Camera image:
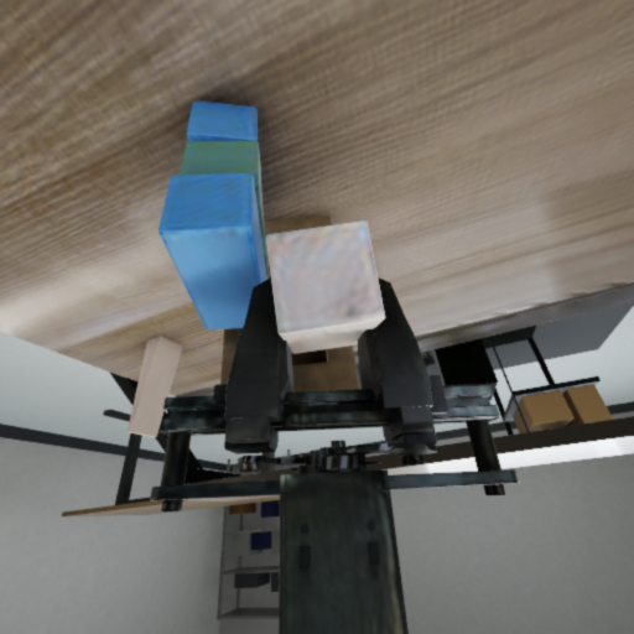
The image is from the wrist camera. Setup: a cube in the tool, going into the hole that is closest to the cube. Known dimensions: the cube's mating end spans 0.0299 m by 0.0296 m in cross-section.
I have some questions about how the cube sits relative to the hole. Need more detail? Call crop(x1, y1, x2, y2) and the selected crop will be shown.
crop(140, 130, 420, 410)
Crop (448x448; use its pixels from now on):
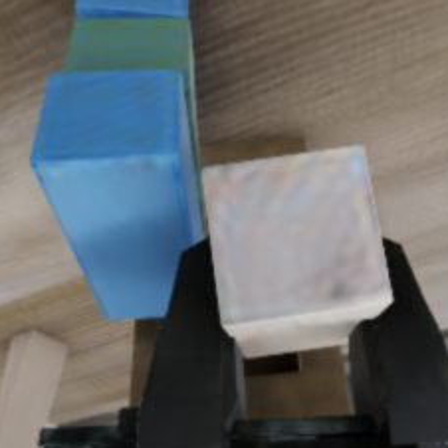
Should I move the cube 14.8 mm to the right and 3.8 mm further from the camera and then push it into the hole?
Not yet. That move goes the wrong way. Swing the cube's rear end 20.9° further from the camera, pivoting on its leading end. Turn it 2.4° clockwise, as seen from its rear end. Shift the cube 14.8 mm to the left and 3.8 mm further from the camera. Then guide it straight in.
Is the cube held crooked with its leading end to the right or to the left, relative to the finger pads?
right
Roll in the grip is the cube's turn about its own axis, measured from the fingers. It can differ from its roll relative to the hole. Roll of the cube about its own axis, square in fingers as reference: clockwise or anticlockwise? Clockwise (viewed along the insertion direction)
anticlockwise
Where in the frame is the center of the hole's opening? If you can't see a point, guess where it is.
[243, 328]
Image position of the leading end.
[288, 300]
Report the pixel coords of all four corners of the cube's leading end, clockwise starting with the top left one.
[231, 258], [331, 243], [348, 343], [244, 359]
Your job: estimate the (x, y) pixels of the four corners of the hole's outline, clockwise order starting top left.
[190, 290], [290, 280], [302, 371], [190, 383]
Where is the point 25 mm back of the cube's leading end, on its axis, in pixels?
[287, 280]
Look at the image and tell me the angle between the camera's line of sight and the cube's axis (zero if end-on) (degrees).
11.0
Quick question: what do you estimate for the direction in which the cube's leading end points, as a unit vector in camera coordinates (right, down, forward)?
[0.02, 0.19, 0.98]
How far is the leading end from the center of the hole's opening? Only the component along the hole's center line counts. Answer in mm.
19.1 mm
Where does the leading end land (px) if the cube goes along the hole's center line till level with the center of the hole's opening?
[290, 332]
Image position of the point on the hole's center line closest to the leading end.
[236, 296]
